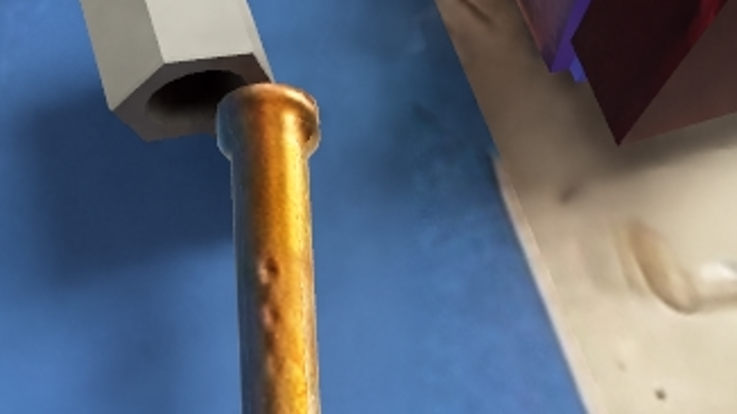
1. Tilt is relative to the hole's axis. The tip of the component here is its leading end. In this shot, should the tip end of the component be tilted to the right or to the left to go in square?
It should be tilted to the left.
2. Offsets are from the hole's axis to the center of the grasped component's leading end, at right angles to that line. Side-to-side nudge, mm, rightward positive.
-9.7 mm
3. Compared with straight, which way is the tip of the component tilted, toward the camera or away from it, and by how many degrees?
Away from the camera, 7°
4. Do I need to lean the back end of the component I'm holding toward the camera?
No.
